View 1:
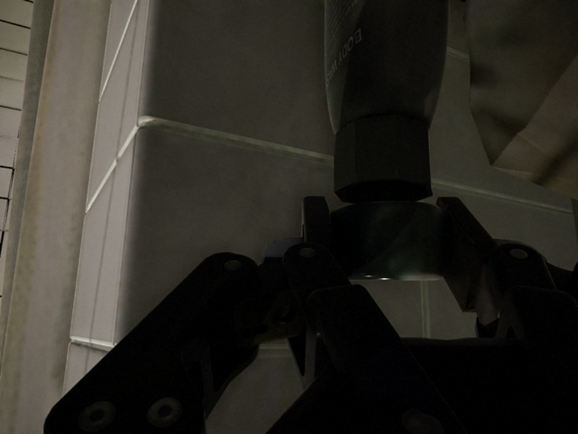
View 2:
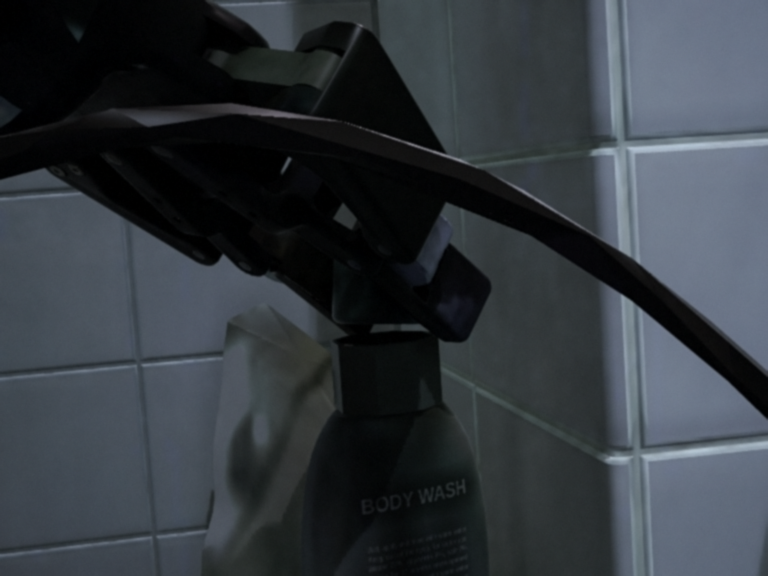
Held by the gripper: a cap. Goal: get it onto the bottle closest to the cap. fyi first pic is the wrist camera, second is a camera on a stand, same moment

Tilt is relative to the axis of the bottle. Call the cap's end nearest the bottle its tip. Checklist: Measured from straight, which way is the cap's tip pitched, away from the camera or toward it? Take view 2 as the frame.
The tip is pitched 6° toward the camera.
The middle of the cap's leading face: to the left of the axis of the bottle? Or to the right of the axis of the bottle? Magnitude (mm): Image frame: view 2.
Right, 3.5 mm
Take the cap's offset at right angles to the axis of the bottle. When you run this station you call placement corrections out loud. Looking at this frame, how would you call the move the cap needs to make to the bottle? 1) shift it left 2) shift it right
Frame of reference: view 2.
1
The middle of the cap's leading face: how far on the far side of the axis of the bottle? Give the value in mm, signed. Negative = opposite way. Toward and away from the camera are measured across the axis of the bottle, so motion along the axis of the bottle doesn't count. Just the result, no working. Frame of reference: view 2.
4.3
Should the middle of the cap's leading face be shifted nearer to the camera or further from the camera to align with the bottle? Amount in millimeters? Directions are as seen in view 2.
Nearer, 4.3 mm
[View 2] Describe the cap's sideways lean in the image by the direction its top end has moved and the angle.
Right, 5°
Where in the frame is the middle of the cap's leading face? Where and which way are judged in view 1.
[384, 208]
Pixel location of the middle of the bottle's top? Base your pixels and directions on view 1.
[384, 194]
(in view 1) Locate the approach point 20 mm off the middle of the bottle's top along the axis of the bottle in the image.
[386, 256]
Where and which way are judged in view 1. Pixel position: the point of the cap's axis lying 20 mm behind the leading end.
[386, 270]
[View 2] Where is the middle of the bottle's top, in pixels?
[383, 337]
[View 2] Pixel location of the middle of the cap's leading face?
[394, 324]
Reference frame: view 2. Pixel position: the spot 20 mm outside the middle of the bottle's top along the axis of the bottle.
[378, 268]
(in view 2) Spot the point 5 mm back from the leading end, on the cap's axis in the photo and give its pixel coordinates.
[394, 306]
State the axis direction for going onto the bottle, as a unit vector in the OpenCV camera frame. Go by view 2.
[0.07, 0.99, 0.08]
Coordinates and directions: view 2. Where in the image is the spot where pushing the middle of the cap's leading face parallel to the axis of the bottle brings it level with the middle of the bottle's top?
[395, 334]
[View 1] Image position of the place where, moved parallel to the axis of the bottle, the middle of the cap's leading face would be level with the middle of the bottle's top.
[384, 198]
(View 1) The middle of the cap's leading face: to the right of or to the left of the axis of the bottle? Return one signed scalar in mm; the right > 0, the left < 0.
-0.1
